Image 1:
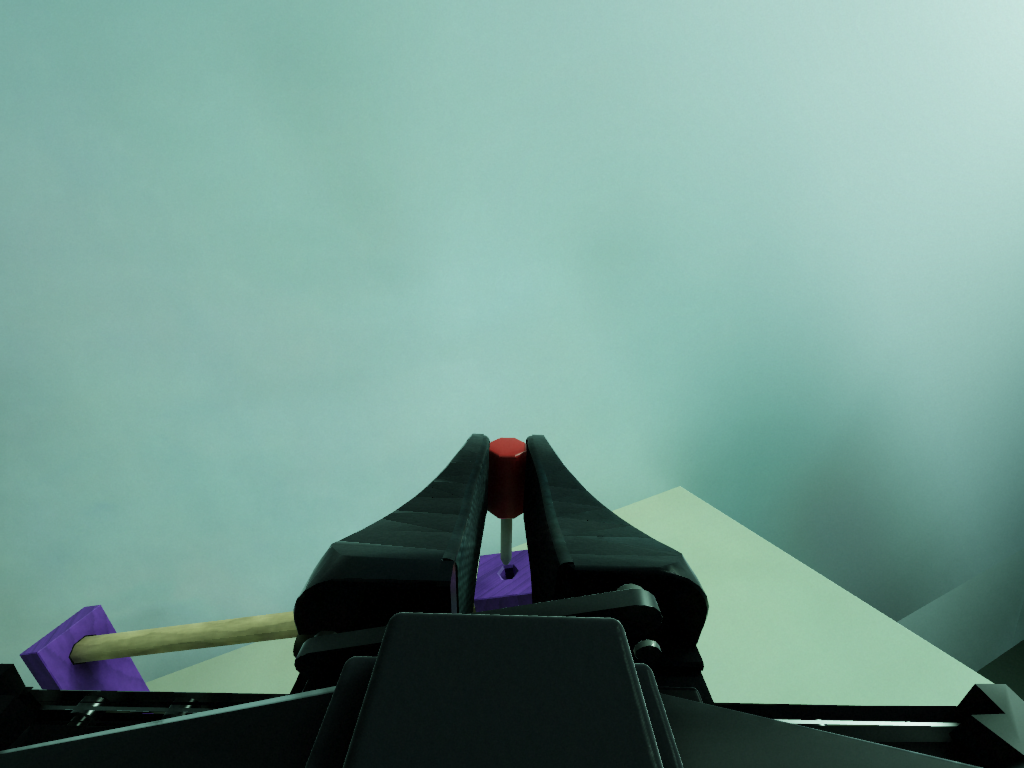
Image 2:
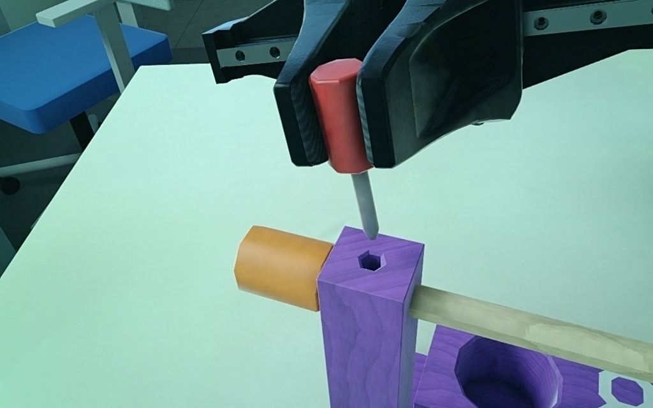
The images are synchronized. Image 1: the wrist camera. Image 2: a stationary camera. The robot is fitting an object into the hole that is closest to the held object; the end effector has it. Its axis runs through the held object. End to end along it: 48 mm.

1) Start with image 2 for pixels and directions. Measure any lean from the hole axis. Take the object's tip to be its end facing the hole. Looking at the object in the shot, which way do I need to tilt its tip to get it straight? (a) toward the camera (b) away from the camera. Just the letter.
b

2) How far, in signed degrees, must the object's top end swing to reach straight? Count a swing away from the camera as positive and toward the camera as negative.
-7°

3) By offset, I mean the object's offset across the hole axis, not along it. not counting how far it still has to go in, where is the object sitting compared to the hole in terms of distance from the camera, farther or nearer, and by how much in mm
farther, 2.5 mm

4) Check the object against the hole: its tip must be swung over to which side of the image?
Left

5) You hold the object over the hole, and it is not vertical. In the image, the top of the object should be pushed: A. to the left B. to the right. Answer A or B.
B
